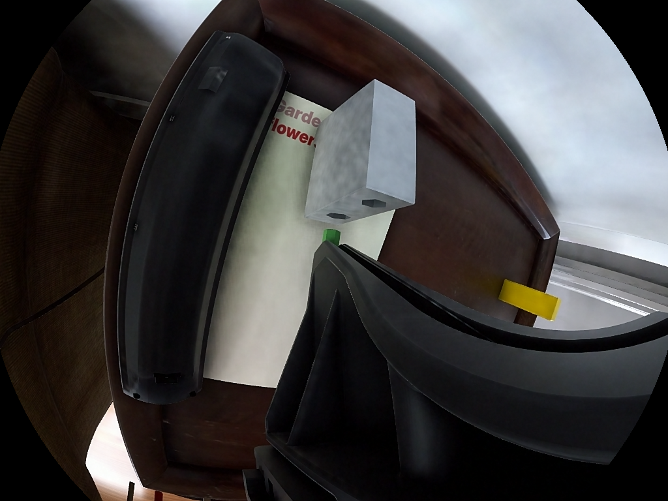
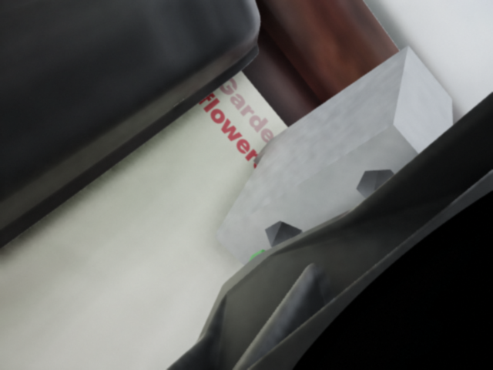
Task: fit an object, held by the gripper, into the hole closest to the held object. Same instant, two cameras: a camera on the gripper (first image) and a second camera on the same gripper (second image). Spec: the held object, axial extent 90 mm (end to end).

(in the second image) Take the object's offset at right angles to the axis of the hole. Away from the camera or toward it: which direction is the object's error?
Away from the camera.
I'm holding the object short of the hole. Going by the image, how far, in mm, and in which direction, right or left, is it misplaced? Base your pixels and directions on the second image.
2.2 mm, left
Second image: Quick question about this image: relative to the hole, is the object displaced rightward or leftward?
It's displaced leftward.
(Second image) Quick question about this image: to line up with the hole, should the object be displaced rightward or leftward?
It should be displaced rightward.
